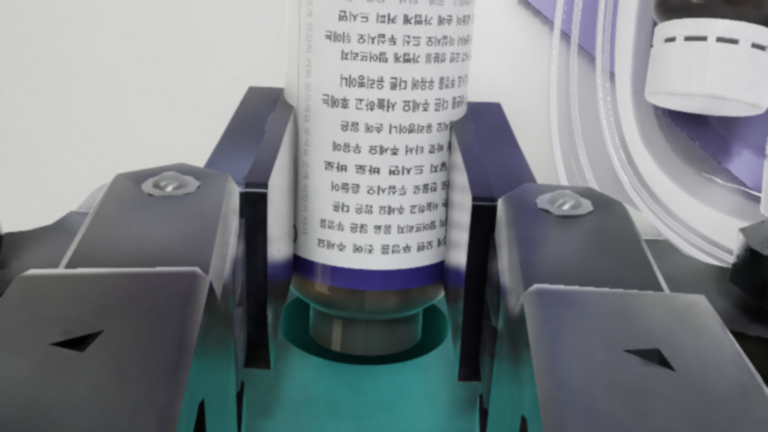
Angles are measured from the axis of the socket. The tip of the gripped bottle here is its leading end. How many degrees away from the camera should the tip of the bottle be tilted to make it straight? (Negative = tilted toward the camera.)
5°
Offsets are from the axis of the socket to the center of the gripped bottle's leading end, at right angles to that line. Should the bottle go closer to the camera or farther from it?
Farther
